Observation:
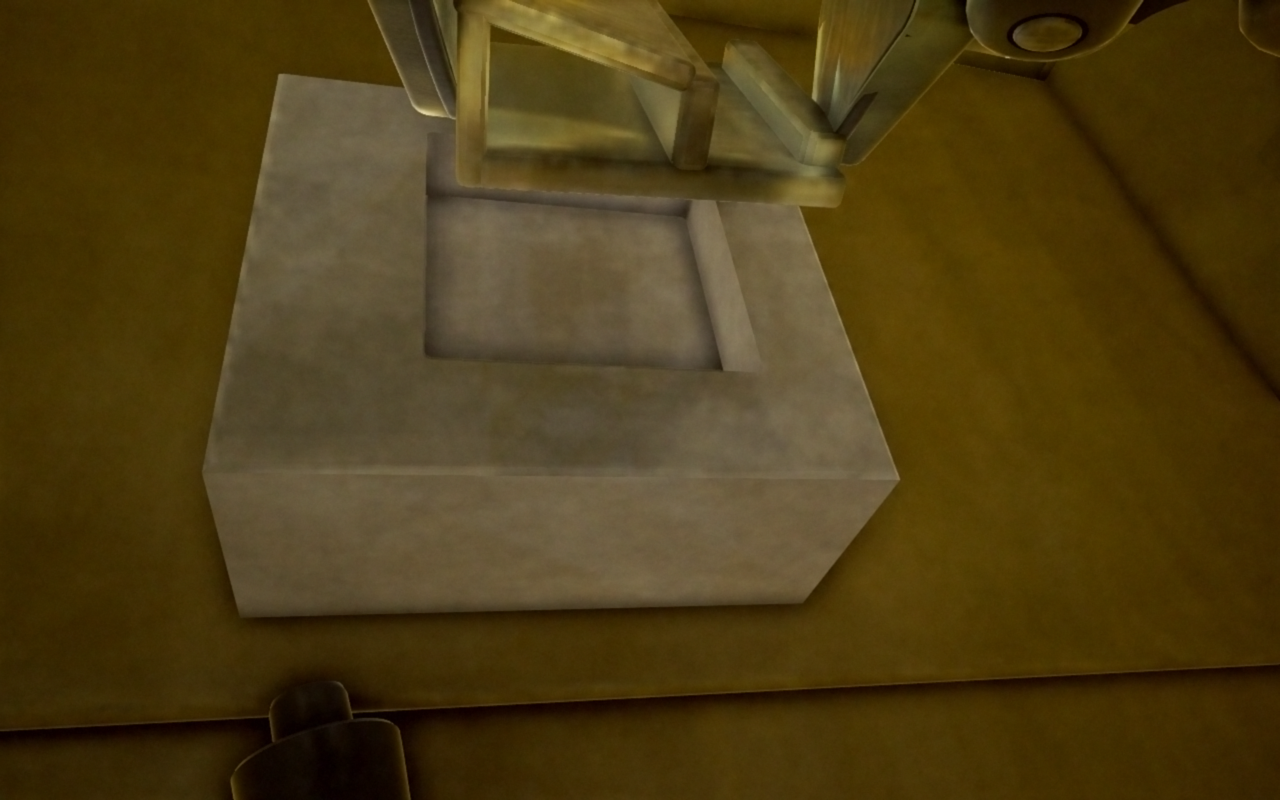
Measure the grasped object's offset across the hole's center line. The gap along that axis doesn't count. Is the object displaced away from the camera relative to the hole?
Yes
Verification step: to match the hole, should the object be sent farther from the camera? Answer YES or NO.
NO
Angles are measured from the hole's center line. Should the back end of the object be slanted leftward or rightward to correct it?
It should be slanted rightward.
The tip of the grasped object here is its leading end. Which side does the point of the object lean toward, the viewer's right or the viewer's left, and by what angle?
The viewer's right, 7°
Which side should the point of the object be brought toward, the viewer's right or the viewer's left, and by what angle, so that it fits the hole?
The viewer's left, 7°
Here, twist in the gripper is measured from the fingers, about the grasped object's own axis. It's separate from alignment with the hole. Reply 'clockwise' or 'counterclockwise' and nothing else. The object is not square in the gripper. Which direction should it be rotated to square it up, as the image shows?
clockwise
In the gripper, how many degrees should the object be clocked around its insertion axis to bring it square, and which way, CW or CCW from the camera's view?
10° CW
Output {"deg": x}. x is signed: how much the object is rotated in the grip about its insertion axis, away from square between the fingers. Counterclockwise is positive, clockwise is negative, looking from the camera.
{"deg": 10}
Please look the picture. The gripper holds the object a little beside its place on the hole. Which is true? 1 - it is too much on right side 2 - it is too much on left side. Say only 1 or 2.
1
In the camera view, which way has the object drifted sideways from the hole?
To the right
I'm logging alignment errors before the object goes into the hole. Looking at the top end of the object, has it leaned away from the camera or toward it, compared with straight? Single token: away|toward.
away
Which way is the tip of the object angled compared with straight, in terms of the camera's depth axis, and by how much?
Toward the camera, 15°
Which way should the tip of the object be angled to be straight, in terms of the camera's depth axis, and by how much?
Away from the camera, 15°
